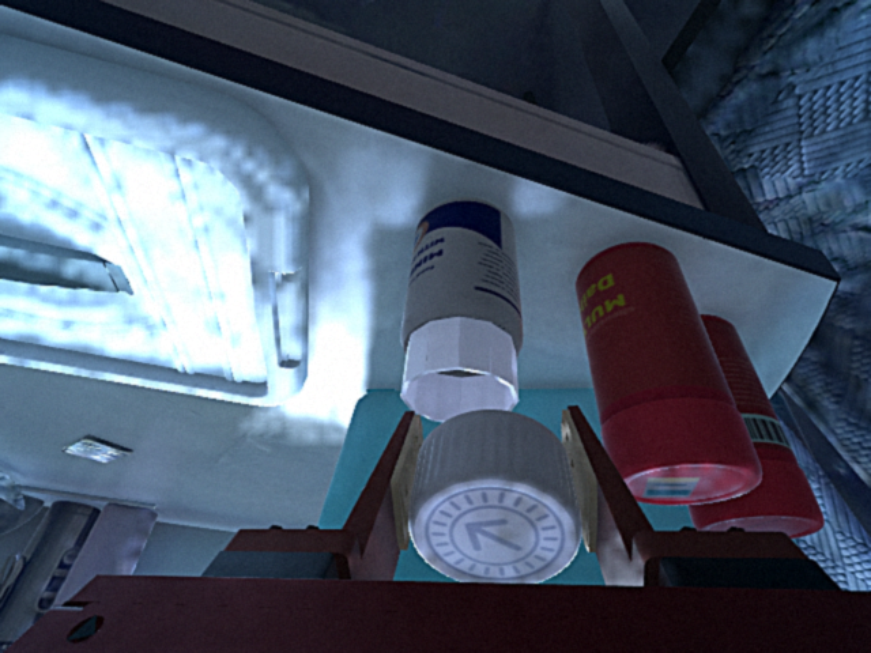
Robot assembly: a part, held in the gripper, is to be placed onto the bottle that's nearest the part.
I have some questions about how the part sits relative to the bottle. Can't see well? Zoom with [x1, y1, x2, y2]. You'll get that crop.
[360, 250, 720, 610]
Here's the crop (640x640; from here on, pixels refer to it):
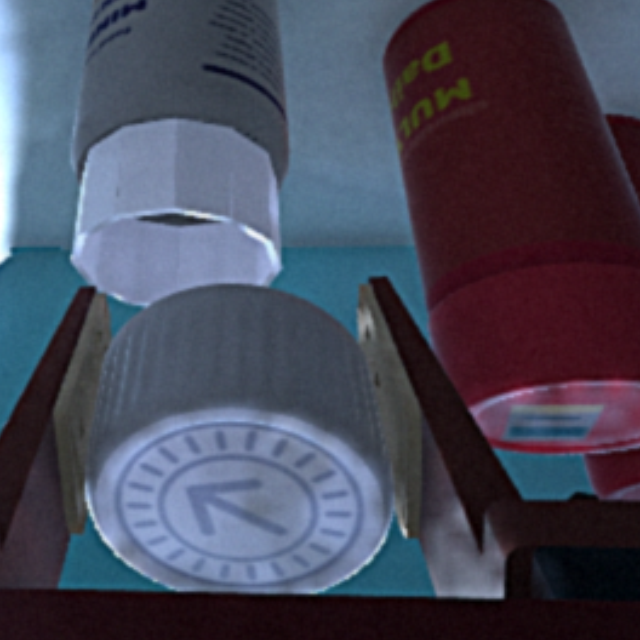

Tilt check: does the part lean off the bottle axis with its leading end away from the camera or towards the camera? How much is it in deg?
away, 25°

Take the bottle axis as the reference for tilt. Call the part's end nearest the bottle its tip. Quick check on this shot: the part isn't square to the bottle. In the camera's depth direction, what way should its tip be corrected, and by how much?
Toward the camera, 25°

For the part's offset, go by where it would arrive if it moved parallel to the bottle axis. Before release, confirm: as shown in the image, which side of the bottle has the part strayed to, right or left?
Right

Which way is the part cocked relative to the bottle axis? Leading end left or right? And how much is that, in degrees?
right, 1°

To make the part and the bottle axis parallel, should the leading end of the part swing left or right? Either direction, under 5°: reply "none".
none
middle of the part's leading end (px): [234, 389]
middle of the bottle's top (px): [174, 265]
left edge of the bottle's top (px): [72, 262]
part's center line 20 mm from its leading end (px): [236, 489]
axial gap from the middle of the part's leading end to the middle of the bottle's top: 24 mm
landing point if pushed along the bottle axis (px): [232, 268]
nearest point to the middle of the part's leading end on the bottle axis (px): [169, 386]
